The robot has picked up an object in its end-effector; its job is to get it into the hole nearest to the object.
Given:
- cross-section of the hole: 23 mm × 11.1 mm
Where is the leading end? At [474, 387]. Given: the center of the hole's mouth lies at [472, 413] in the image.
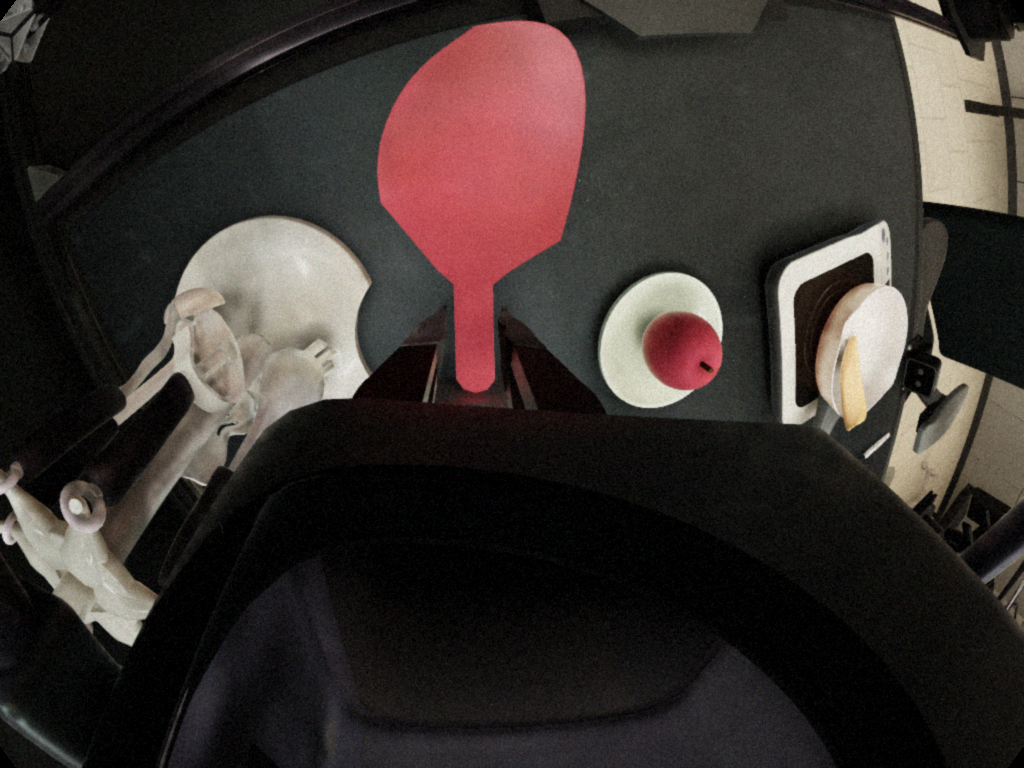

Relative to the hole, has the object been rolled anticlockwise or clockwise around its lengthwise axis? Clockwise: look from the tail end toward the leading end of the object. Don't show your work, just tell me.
Clockwise

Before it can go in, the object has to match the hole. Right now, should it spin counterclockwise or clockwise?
counterclockwise

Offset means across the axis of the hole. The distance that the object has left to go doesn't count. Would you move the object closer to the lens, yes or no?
Yes

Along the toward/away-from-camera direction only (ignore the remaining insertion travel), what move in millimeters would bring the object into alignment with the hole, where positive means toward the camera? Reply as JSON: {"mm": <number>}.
{"mm": 14.3}

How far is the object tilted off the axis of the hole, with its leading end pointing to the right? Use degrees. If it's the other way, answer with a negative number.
-1

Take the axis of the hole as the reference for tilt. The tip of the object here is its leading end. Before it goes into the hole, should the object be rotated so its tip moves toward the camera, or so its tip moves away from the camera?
It should be rotated so its tip moves toward the camera.
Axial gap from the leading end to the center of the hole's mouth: 1.6 mm
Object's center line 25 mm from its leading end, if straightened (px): [475, 351]
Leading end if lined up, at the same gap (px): [472, 411]
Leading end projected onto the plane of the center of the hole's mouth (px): [474, 389]
